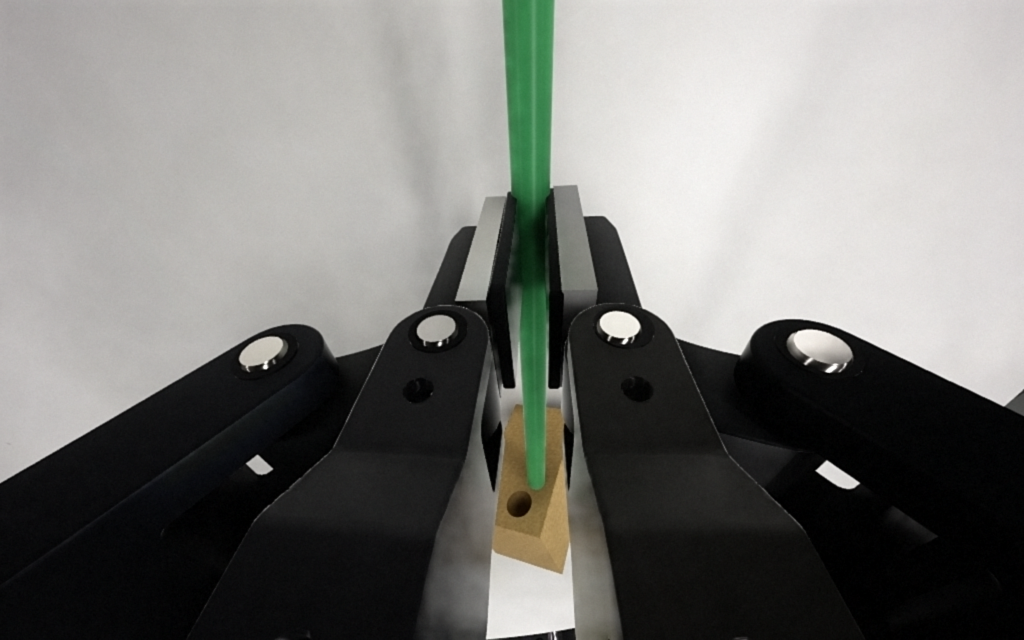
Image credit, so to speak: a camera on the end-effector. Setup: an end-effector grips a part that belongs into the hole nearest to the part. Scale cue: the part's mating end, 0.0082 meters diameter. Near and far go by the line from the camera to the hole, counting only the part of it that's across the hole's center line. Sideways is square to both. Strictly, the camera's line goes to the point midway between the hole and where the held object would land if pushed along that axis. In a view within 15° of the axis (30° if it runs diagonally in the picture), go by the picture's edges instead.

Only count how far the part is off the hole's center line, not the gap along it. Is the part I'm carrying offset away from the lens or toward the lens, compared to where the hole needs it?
It's offset away from the lens.

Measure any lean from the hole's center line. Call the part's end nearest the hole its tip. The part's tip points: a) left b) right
a

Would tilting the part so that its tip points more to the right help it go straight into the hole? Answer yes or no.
yes

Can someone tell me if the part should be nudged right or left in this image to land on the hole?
It should be nudged left.

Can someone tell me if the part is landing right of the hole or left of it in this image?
It's landing right of it.

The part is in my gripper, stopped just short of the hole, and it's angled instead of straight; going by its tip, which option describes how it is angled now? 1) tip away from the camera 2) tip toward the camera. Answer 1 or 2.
1

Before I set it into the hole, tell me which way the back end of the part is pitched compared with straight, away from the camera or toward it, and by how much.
Toward the camera by 12°
